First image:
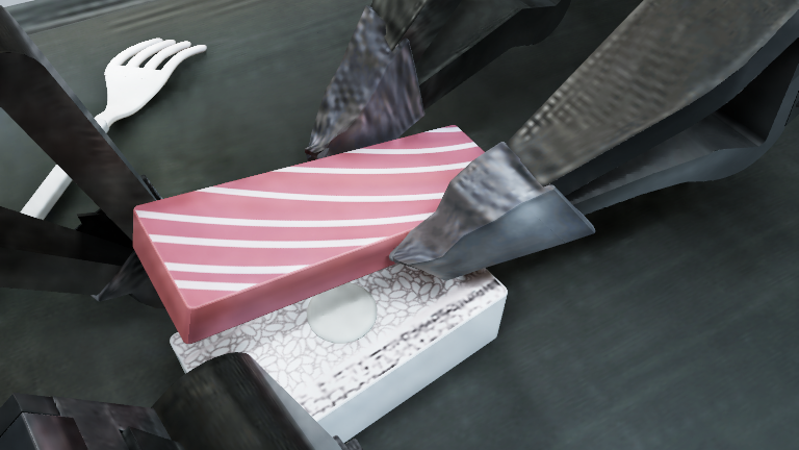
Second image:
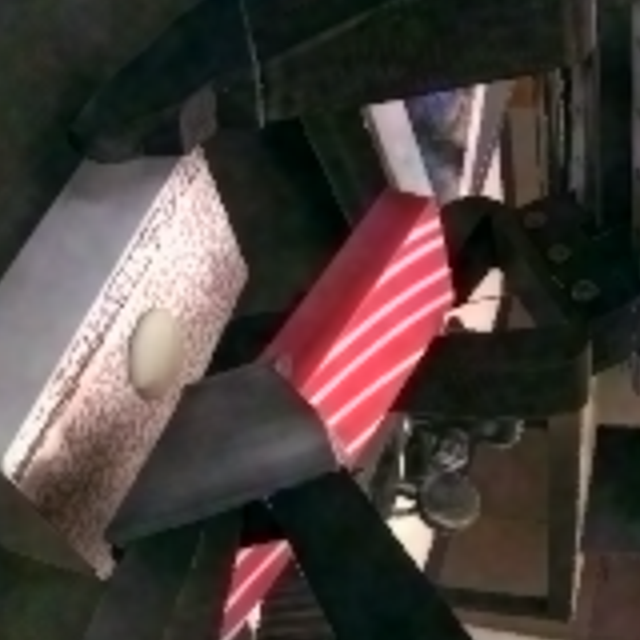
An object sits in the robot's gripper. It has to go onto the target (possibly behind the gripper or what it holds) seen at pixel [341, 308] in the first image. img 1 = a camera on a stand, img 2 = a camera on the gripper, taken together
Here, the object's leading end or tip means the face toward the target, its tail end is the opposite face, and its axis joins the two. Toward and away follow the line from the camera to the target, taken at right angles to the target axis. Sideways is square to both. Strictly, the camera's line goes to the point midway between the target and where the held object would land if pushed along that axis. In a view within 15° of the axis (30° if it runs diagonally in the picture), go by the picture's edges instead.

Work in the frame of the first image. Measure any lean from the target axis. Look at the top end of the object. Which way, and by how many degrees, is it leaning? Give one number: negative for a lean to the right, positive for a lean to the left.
-13°
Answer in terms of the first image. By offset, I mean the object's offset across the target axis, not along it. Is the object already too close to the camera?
No
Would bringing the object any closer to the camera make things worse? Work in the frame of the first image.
No
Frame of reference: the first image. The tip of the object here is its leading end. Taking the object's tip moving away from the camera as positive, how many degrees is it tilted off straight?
-5°
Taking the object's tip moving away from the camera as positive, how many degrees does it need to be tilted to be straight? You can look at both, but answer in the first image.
5°
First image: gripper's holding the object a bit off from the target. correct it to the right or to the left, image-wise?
to the left
